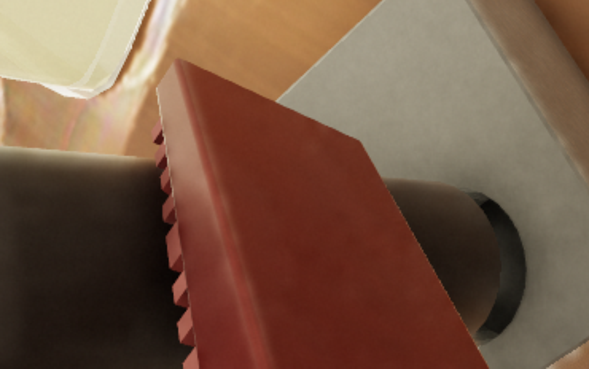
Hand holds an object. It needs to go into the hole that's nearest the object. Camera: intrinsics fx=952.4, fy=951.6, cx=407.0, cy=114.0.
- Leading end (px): (431, 264)
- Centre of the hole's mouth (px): (454, 267)
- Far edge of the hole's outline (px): (388, 270)
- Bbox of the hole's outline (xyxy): [388, 187, 526, 349]
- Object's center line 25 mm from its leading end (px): (318, 270)
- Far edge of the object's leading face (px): (364, 268)
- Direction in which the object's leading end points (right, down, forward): [0.55, 0.10, 0.83]
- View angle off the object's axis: 32°
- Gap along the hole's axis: 9.3 mm
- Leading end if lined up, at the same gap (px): (419, 269)
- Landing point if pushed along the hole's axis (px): (466, 263)
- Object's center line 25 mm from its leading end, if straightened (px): (315, 269)
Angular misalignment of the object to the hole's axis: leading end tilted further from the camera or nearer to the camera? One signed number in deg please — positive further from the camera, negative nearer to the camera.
+1
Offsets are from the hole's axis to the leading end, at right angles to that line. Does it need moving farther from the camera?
Yes.
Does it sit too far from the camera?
No.
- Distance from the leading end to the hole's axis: 2.3 mm
